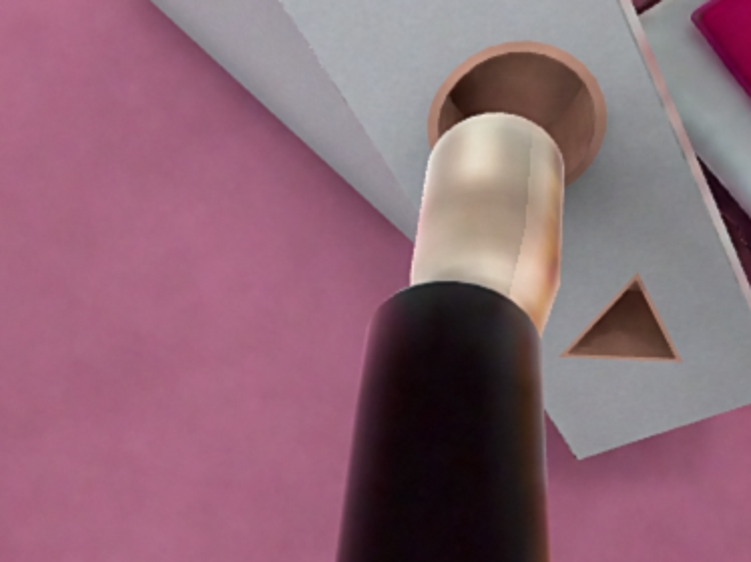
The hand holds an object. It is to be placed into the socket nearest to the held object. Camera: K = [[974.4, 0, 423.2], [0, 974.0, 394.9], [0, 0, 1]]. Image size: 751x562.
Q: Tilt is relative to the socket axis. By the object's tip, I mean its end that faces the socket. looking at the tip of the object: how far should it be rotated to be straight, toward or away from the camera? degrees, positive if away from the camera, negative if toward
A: +2°

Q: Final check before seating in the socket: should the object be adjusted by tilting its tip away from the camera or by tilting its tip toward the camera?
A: It should be adjusted by tilting its tip 2° away from the camera.

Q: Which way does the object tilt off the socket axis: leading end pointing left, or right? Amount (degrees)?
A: 0 degrees
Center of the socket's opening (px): [516, 127]
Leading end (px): [494, 170]
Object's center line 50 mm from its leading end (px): [490, 369]
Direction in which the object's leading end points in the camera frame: [0.06, -0.70, 0.71]
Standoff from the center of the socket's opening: 16 mm
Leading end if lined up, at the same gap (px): [517, 170]
